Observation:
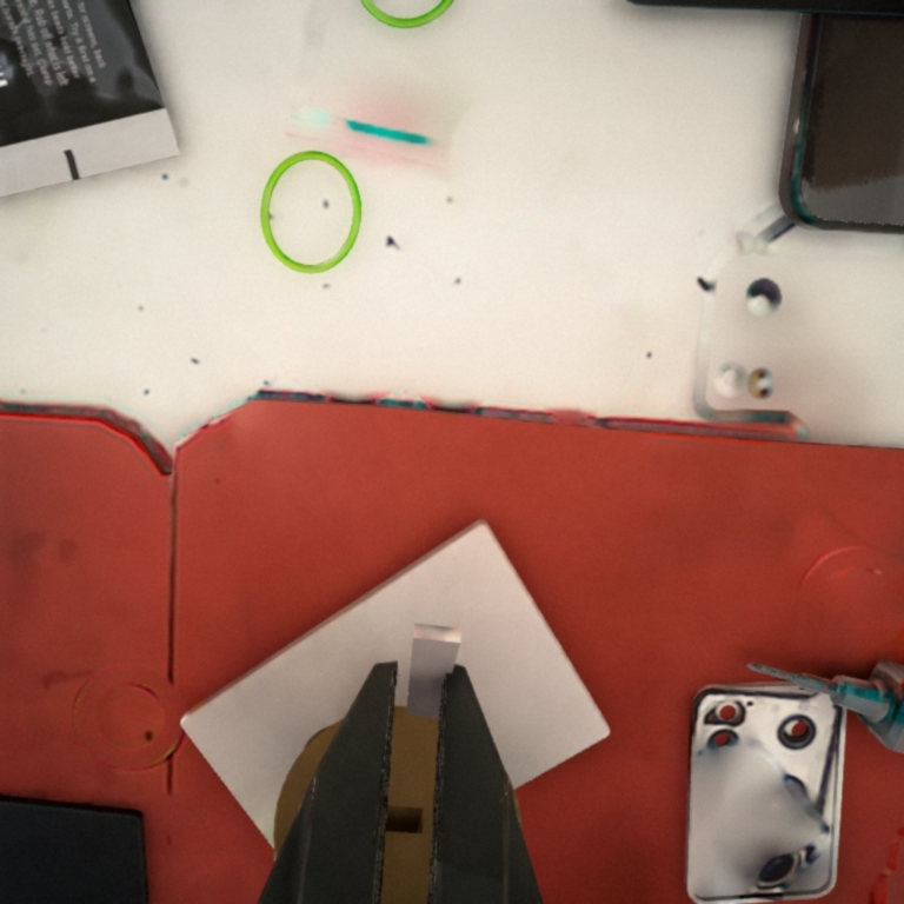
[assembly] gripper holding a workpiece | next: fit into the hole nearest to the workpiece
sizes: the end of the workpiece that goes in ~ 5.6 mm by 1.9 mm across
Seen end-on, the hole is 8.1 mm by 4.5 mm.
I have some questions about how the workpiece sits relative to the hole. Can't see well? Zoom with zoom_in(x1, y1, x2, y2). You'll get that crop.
zoom_in(230, 560, 570, 900)
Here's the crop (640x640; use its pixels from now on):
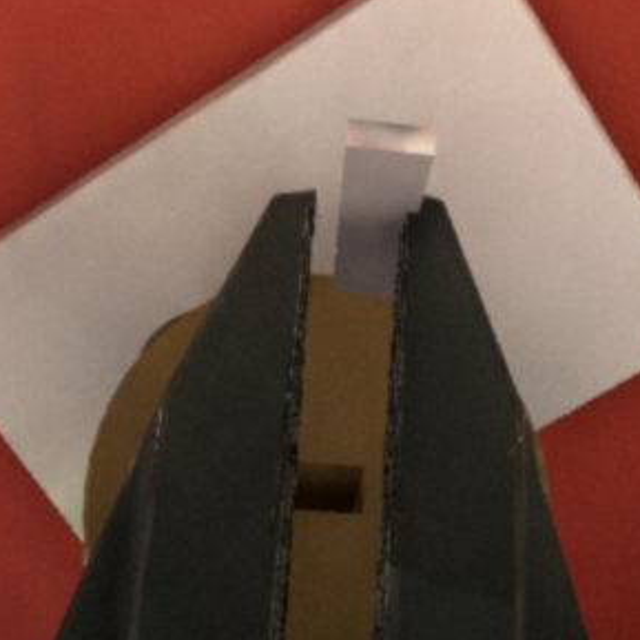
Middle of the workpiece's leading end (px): [366, 286]
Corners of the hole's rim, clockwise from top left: [281, 459], [365, 466], [363, 514], [276, 507]
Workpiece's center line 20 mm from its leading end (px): [385, 197]
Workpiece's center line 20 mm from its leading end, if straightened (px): [396, 157]
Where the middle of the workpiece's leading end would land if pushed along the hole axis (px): [330, 444]
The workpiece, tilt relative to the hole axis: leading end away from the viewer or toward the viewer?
Away
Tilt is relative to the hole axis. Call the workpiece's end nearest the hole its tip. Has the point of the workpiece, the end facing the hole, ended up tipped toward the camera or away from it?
Away from it
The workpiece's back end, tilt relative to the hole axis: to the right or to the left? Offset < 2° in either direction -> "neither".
neither
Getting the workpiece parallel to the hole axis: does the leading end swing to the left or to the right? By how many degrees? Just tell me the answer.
0.4° left
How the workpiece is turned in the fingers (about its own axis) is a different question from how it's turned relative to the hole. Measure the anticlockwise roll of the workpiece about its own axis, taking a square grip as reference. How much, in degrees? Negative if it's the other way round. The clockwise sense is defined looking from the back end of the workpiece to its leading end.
-0.9
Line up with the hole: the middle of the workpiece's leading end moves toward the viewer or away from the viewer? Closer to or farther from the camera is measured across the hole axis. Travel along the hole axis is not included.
Toward
